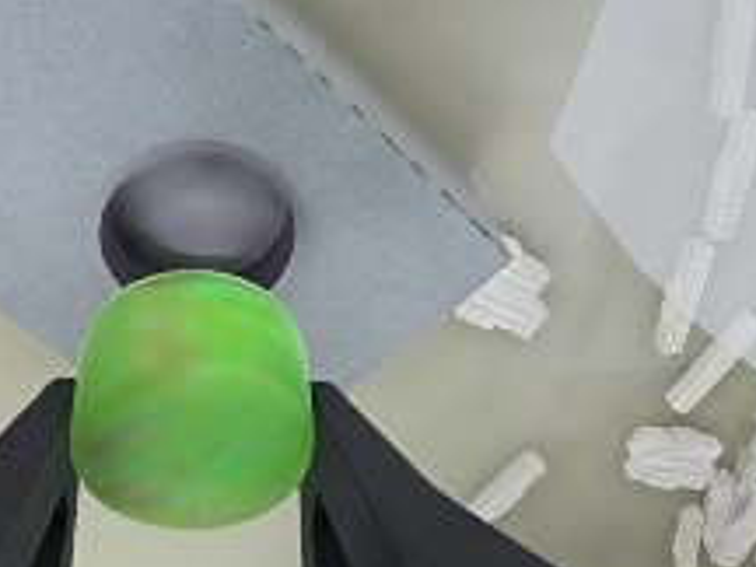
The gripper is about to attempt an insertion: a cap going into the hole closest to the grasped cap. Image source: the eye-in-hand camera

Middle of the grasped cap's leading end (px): [192, 358]
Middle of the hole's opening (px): [197, 238]
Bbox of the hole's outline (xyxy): [99, 150, 295, 317]
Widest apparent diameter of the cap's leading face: 222 px
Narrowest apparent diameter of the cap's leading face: 166 px
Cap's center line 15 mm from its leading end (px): [191, 436]
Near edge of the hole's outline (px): [197, 150]
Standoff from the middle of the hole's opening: 27.7 mm
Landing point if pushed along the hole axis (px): [192, 249]
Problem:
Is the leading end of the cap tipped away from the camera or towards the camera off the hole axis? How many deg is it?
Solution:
Towards, 1 degree
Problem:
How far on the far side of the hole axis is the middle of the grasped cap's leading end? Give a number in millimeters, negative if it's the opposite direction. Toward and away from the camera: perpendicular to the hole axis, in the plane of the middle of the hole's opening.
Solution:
+2.0
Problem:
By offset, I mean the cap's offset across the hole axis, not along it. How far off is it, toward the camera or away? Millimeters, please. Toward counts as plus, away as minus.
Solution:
-2.0 mm
